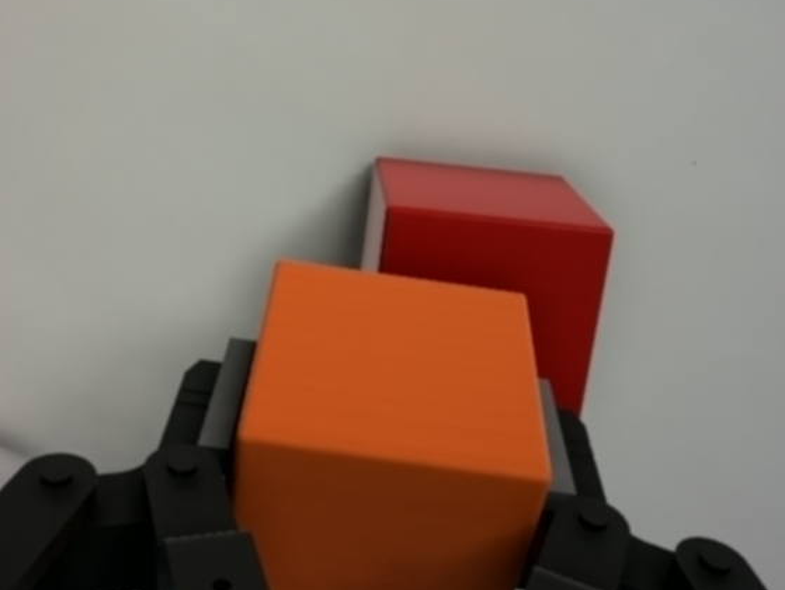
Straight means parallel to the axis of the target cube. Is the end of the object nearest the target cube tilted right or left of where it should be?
right

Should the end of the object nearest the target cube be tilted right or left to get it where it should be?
left

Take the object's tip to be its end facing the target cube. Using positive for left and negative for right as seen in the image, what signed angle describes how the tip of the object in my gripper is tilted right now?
-9°

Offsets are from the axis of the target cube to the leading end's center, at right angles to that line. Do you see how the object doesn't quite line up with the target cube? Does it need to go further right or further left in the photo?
It needs to go further right.

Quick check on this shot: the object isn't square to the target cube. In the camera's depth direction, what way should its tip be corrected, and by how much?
Away from the camera, 14°

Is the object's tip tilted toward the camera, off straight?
Yes.
